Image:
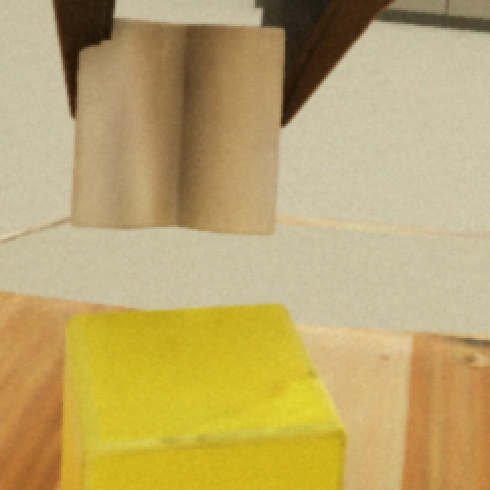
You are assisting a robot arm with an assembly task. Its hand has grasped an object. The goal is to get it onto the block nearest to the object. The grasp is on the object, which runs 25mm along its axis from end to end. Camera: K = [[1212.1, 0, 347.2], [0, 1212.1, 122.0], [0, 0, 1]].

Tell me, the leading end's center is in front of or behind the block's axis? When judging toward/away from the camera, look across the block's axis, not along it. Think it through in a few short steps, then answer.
Leading end at (177, 220), block at (198, 365)
Gap along the axis ≈ 9.2 mm
Pushed straight on, it lands at (175, 285)
Its miss has a component of 79.0 px away from the viewer
Scale that way ≈ 3.98 px/mm
Offset = 79.0 / 3.98 = 19.8 mm
Final answer: Behind

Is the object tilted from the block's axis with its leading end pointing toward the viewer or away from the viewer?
Toward

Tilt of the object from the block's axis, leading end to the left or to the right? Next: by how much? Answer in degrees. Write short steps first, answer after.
Leading end at (177, 220)
20 mm back along its center line: (186, 65)
If it were straight, that would be at (184, 72)
The difference has a component of 0.4 px to the right
At about 8.05 px/mm, that's 0.4 / 8.05 = 0.0 mm
Its upper end leans asin(0.0 / 20) = 0° that way
Final answer: 0°

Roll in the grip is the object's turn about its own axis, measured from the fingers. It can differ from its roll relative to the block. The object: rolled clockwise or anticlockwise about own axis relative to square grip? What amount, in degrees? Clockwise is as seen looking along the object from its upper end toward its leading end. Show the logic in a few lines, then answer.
Across its leading end, its midline runs from (81, 216) to (273, 225)
Square in the fingers, that would run from (81, 219) to (270, 222)
So it's rolled about 13° clockwise
Final answer: Clockwise, 13°

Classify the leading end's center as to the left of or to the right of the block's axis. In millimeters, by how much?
Left, 3.3 mm

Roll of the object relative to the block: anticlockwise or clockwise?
Clockwise

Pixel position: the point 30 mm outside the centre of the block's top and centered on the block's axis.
(211, 121)

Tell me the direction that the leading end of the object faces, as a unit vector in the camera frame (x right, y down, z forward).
[-0.05, 1.00, 0.02]
